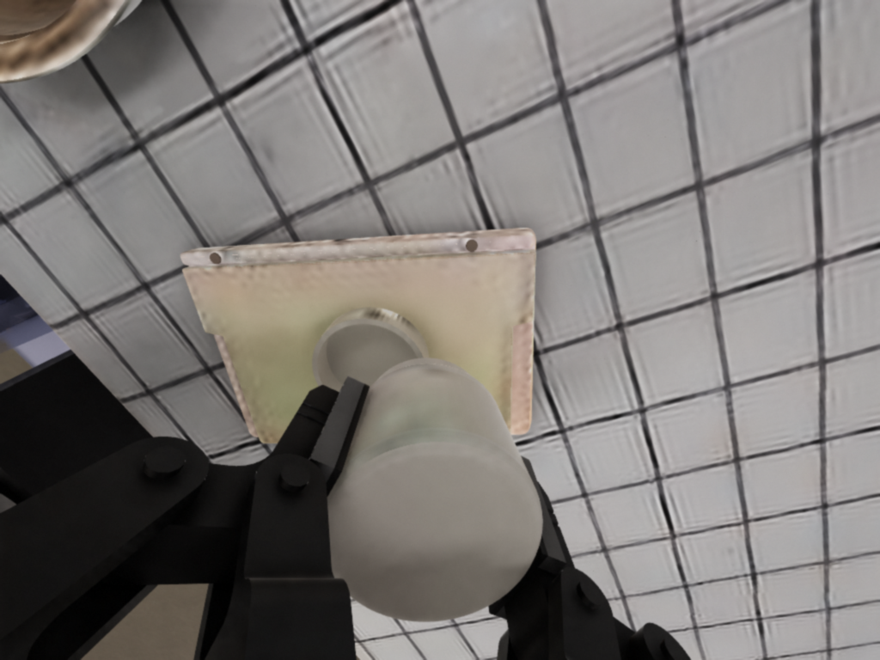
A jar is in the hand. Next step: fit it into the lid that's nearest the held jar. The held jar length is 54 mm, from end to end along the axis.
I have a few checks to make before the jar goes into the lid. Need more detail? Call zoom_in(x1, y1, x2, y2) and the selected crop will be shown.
zoom_in(160, 190, 630, 660)
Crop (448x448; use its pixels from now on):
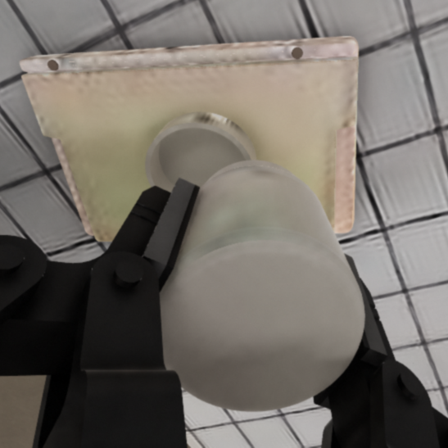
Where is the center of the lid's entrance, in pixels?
(199, 173)
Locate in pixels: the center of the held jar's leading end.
(253, 214)
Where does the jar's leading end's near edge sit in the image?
(269, 161)
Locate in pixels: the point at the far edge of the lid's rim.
(189, 212)
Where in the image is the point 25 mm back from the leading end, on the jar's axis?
(255, 256)
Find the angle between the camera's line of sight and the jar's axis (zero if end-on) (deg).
28
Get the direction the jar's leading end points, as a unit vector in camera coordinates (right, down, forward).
[-0.07, -0.27, 0.96]
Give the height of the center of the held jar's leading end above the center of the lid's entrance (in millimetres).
25.5
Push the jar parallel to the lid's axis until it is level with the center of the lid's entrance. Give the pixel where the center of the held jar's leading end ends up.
(258, 177)
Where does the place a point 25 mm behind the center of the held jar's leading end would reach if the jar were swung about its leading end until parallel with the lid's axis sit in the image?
(245, 267)
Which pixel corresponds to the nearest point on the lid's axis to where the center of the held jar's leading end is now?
(183, 209)
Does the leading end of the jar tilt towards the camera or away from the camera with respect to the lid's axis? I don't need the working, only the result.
away
